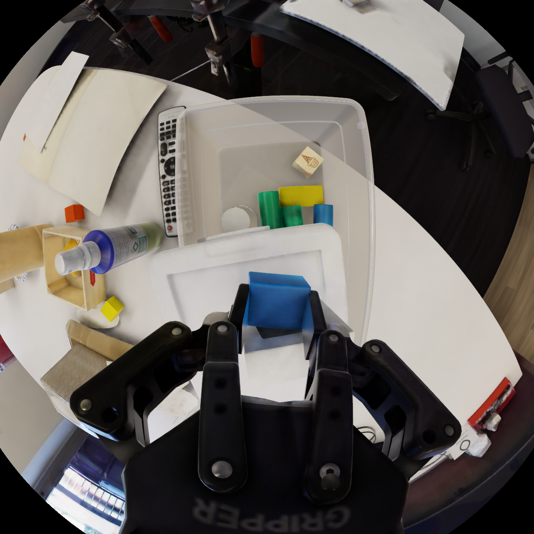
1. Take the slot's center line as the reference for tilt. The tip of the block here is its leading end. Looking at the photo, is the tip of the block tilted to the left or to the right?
To the left.

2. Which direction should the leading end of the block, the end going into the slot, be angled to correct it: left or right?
right

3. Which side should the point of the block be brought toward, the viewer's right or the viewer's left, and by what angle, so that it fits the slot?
The viewer's right, 10.8°

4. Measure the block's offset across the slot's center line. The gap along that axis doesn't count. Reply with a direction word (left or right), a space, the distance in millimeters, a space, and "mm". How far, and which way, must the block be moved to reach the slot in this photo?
right 8 mm

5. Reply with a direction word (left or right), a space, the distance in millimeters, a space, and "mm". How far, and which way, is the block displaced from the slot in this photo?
left 8 mm

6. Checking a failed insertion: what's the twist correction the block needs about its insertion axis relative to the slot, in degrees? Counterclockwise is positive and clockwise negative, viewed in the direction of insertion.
9.4°

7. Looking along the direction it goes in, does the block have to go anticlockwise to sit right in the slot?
Yes

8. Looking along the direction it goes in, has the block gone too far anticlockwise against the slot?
No

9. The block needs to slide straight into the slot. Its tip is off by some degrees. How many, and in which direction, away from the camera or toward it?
5.3 degrees, away from the camera.

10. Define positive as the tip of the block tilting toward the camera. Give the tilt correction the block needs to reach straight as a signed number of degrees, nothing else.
5.3
